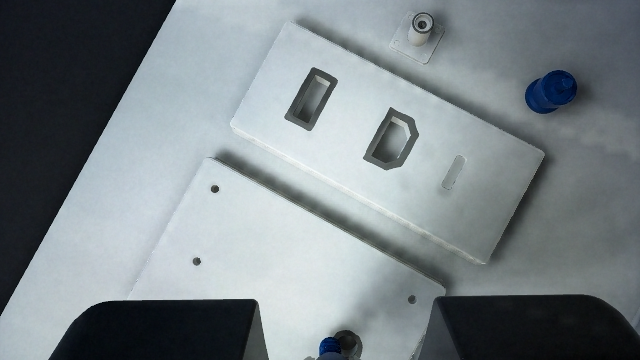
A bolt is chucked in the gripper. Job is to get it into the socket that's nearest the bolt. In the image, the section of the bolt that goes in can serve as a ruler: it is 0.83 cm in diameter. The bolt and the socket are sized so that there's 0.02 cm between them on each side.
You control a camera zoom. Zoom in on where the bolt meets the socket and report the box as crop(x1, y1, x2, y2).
crop(280, 260, 380, 360)
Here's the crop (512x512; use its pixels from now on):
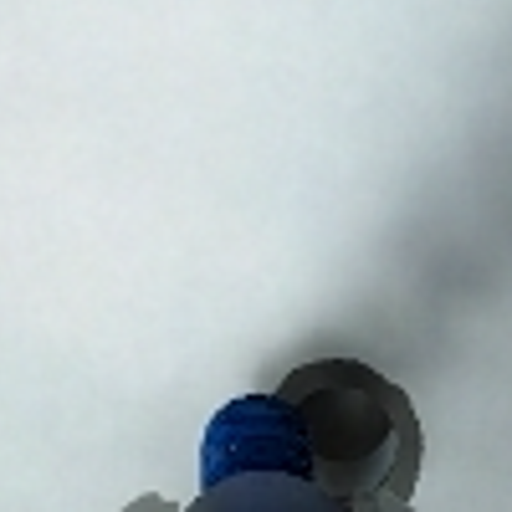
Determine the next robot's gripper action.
Tilt the bolt's back end 4 deg left and 4 deg towards the camera, pivoting on its leading end. Shift the bolt 6.2 mm right and 0.6 mm away from the camera. Then push it straight in.
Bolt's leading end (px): (257, 445)
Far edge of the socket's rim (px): (334, 503)
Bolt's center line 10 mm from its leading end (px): (260, 500)
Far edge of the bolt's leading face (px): (252, 500)
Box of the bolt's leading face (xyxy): [201, 390, 312, 500]
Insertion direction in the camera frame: [0.07, 0.05, 1.00]
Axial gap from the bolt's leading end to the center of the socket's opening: 4.2 mm
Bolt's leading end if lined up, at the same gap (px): (339, 462)
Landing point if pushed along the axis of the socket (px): (259, 428)
